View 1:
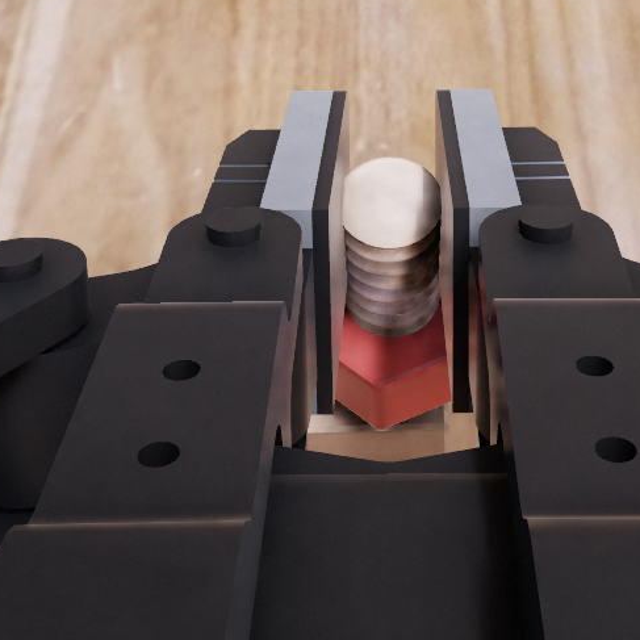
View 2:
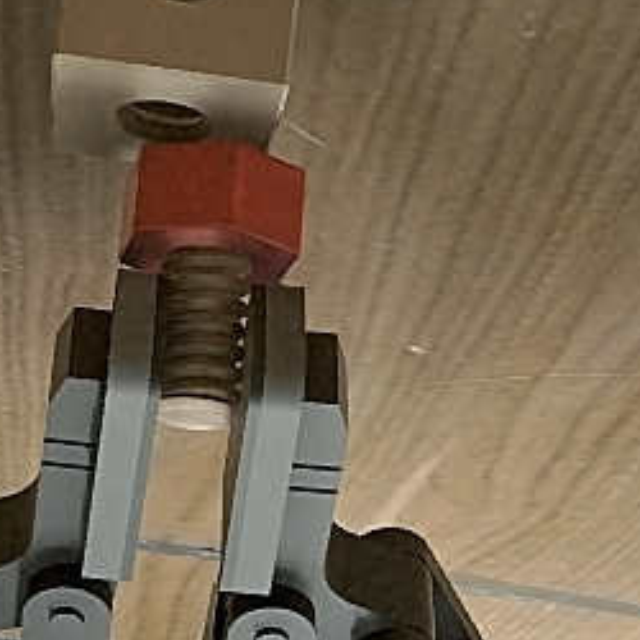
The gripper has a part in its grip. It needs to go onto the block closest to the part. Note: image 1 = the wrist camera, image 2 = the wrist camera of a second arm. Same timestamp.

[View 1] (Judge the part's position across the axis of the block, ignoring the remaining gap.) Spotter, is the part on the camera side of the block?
Yes

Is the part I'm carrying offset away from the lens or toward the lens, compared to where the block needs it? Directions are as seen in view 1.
It's offset toward the lens.

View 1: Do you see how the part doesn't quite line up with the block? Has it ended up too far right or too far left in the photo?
It's ended up too far right.
